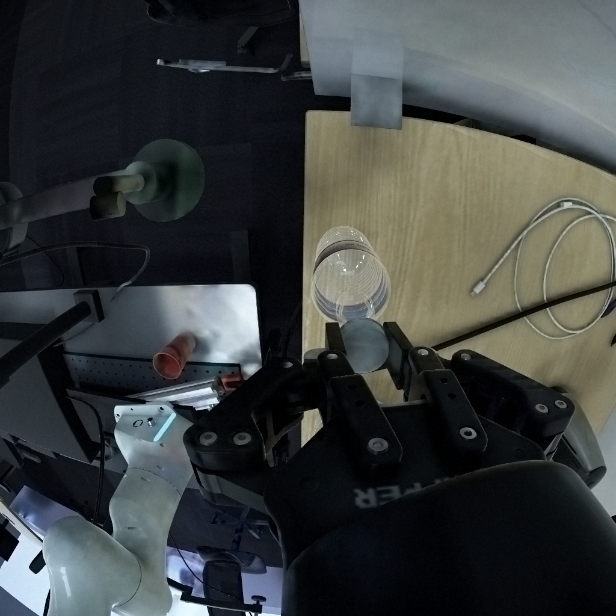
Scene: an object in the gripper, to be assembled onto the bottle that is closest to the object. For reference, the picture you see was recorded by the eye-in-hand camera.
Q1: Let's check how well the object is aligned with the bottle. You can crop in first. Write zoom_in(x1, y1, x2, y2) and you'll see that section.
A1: zoom_in(290, 280, 390, 380)
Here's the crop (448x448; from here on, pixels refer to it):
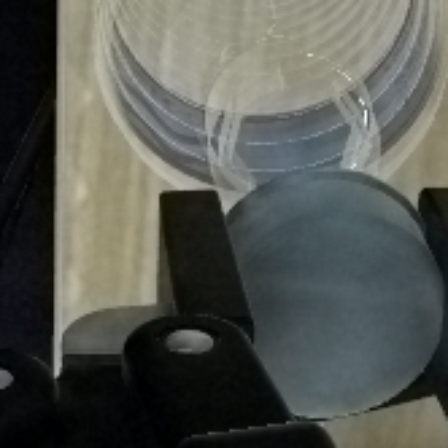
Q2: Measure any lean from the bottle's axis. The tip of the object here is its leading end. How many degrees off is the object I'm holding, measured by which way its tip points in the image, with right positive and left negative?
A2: -5°
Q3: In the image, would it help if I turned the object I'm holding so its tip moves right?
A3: Yes
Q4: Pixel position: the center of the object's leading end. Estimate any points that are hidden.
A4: (318, 276)
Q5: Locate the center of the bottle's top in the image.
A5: (295, 154)
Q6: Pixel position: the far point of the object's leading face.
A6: (335, 376)
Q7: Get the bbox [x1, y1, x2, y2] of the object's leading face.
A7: [200, 166, 433, 379]
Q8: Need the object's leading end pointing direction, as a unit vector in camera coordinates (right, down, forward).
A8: [-0.01, -0.34, 0.94]
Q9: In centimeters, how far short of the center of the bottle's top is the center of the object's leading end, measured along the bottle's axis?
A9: 3.60 cm
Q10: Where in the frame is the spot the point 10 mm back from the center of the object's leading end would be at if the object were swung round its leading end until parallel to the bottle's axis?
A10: (325, 318)
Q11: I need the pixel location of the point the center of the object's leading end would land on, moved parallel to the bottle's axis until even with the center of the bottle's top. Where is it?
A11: (296, 155)
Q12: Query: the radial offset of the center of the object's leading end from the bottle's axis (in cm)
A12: 0.03
